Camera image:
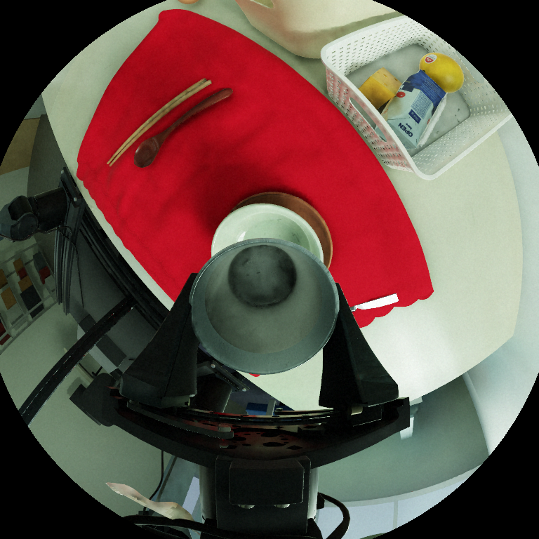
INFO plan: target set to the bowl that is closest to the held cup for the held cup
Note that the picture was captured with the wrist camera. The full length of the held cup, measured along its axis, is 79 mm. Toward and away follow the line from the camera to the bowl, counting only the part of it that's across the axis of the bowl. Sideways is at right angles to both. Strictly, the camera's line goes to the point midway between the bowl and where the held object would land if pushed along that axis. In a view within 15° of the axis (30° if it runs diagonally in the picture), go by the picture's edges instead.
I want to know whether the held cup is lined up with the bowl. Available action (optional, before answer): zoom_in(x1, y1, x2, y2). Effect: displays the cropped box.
zoom_in(130, 130, 410, 410)
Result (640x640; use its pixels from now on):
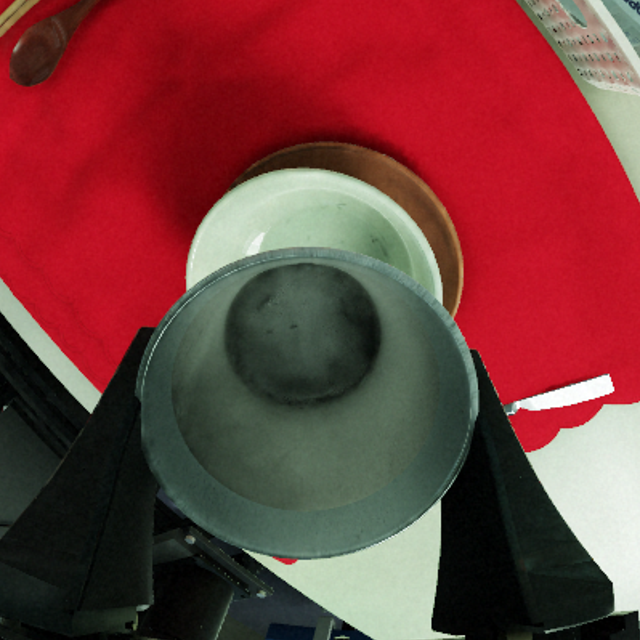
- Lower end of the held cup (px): [302, 335]
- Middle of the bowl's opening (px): [306, 303]
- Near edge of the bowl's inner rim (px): [362, 190]
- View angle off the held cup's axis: 15.0°
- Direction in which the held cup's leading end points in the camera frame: [-0.05, -0.22, 0.97]
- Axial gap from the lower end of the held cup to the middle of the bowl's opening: 45.3 mm
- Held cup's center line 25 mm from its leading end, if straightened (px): [286, 370]
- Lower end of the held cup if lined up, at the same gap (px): [282, 351]
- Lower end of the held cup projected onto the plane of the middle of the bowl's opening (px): [324, 289]
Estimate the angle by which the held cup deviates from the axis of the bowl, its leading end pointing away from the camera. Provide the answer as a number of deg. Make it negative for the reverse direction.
18.6
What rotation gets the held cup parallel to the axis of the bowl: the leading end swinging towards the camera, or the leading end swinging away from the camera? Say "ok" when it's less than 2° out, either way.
Towards
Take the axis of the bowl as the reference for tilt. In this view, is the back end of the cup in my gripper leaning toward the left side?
No
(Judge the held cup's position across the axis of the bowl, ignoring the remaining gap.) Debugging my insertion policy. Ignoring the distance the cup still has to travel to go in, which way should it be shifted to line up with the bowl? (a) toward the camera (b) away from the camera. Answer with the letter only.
b
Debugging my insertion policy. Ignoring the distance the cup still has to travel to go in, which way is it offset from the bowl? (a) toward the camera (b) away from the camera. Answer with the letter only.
a
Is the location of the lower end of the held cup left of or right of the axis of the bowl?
Right
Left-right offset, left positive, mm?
-4.3 mm
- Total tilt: 19.7°
